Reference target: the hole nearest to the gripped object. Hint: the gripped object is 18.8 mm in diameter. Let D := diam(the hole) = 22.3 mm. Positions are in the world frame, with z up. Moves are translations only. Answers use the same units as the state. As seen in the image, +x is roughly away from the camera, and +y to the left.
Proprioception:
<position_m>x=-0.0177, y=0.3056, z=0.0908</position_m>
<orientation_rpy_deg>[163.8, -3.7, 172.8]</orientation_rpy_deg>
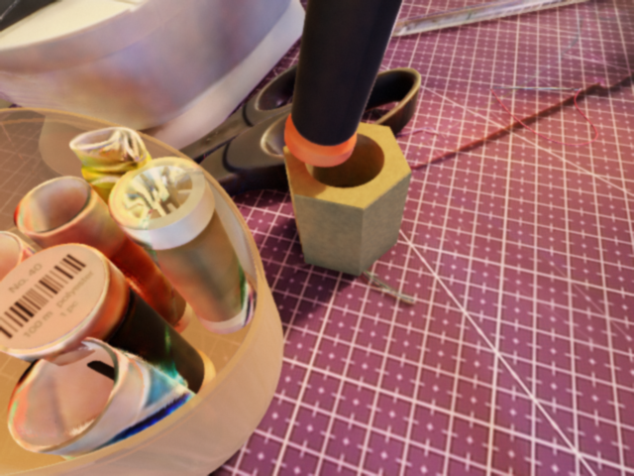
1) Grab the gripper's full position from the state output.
x=-0.0177, y=0.3056, z=0.0908
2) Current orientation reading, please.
[163.8, -3.7, 172.8]
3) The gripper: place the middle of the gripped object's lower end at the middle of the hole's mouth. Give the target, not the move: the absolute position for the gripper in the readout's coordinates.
x=-0.0171, y=0.2988, z=0.0841
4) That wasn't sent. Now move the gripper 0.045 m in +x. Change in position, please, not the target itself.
x=0.0450, y=0.0000, z=0.0000
